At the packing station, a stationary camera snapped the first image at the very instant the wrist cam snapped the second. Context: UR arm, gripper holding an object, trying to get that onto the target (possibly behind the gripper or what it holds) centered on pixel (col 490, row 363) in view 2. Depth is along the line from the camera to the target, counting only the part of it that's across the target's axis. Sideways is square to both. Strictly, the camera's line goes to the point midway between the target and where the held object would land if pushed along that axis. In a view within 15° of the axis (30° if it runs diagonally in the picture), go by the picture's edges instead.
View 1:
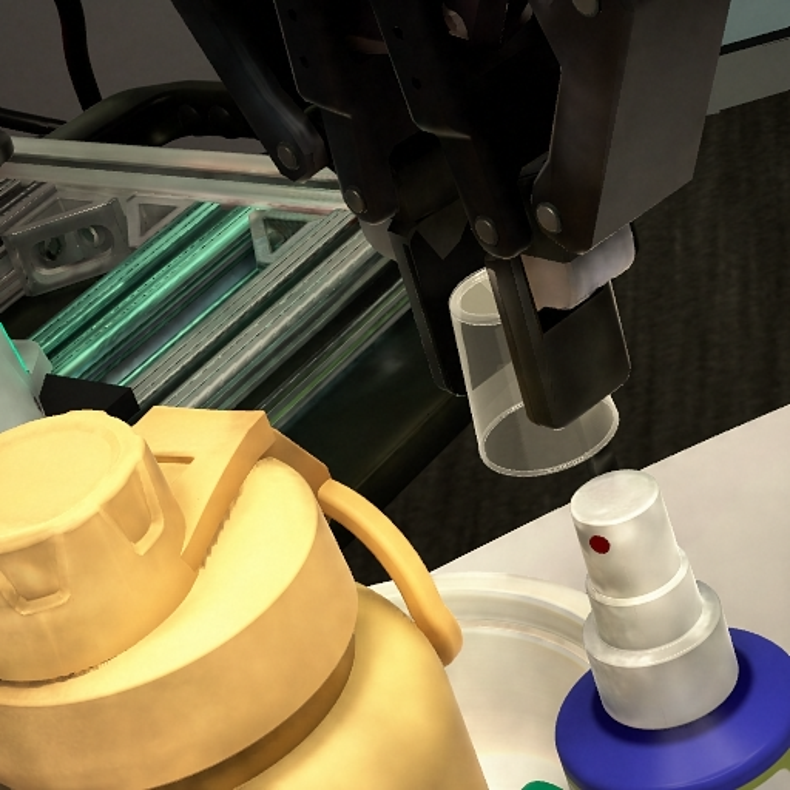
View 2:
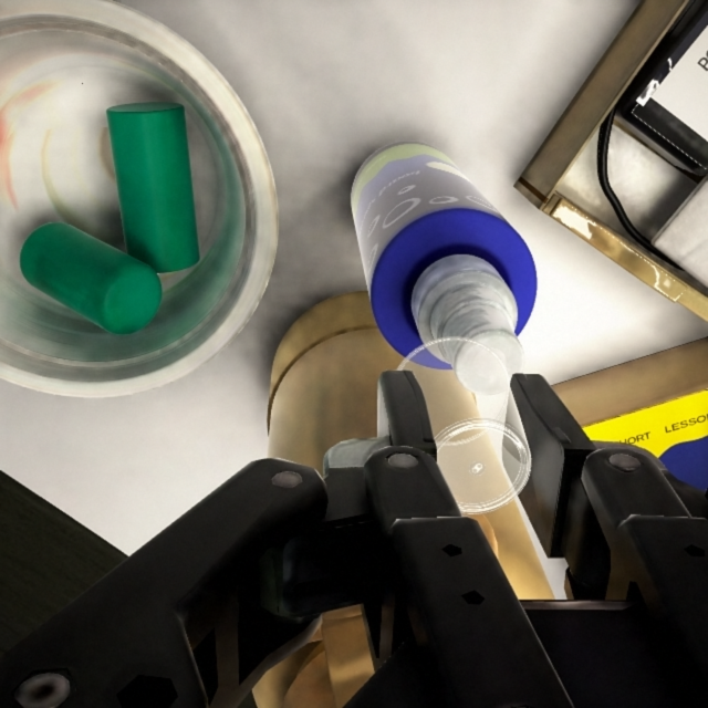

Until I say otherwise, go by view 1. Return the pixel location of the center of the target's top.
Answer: (613, 495)
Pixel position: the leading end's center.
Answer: (549, 434)
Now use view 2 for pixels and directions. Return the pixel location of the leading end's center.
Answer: (450, 392)
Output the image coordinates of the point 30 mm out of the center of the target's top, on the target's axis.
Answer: (519, 422)
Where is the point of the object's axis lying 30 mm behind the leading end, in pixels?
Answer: (474, 460)
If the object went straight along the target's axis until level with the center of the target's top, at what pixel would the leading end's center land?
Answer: (442, 369)
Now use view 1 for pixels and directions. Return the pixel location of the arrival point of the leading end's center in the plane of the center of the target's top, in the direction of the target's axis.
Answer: (565, 485)
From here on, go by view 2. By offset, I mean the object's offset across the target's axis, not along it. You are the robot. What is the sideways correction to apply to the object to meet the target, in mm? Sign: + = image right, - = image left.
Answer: +11.1 mm
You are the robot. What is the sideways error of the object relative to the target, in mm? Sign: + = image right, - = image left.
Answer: -11.1 mm
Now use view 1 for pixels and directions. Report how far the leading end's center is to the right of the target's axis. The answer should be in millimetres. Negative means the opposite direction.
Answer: -8.2
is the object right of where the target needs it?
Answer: no
